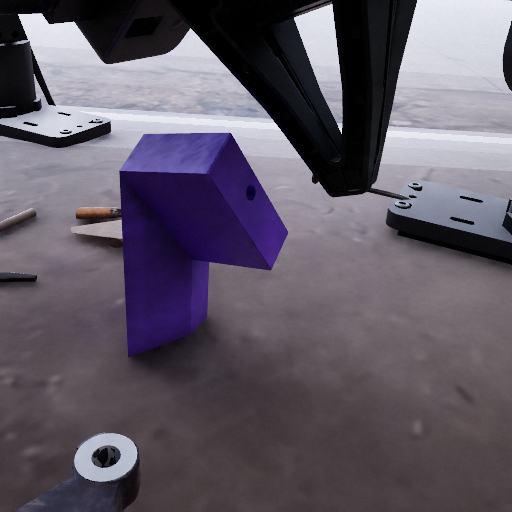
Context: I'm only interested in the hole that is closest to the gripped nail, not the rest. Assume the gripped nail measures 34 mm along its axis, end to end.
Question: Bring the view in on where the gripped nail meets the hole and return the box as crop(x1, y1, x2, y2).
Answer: crop(210, 50, 440, 280)
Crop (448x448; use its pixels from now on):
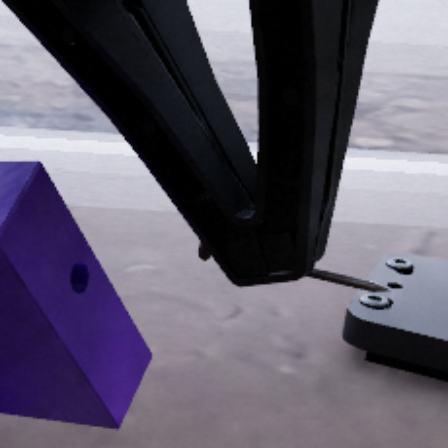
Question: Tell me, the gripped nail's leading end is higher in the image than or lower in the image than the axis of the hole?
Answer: Higher
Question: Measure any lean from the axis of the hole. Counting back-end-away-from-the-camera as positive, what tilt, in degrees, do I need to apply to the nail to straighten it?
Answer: 2 degrees
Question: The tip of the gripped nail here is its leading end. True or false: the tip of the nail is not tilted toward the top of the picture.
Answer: False
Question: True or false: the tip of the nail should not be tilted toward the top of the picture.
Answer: True
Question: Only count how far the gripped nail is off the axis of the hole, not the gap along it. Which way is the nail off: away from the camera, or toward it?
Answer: away
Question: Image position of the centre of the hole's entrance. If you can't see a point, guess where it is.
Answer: (79, 277)
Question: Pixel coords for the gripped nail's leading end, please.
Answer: (204, 248)
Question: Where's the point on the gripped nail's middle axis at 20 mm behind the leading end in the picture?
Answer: (310, 272)
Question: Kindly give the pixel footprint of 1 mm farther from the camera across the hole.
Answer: 3.1
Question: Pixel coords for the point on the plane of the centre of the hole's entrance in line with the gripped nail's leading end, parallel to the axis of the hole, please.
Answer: (96, 244)
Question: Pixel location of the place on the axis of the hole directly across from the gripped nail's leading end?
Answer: (189, 283)
